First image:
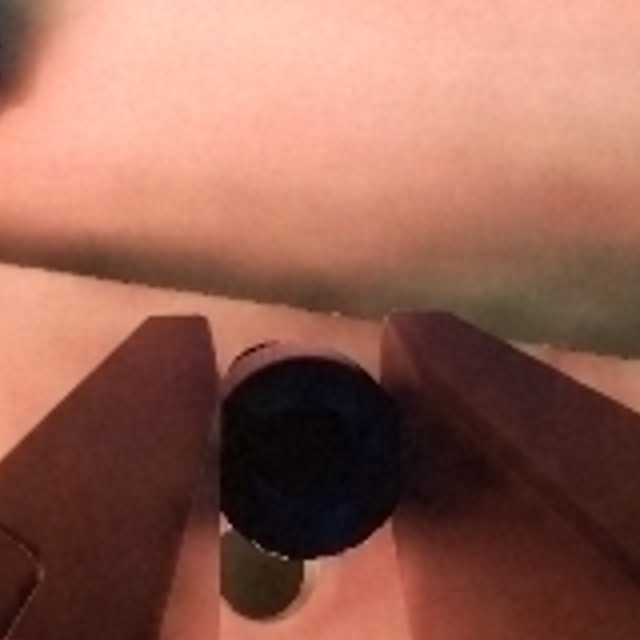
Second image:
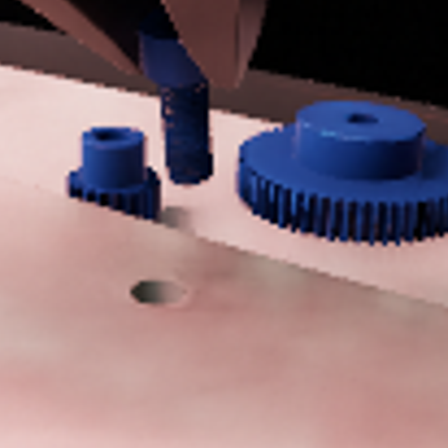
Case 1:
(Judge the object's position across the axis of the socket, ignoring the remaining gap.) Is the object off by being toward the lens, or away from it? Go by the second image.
Away from the lens, 11.5 mm.
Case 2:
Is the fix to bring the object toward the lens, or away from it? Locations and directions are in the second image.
Toward the lens, 11.5 mm.
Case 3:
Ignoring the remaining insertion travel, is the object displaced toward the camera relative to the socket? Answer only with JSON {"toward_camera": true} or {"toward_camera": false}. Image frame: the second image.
{"toward_camera": false}
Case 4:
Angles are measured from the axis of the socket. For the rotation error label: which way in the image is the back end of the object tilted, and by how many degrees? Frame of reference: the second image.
Left, 5.5°
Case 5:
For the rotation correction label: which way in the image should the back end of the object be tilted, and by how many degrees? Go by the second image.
Right, 5.5°
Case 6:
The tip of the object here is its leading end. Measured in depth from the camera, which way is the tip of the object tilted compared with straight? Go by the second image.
Away from the camera
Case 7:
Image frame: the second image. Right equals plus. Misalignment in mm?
5.2 mm
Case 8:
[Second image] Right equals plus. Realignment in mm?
-5.2 mm
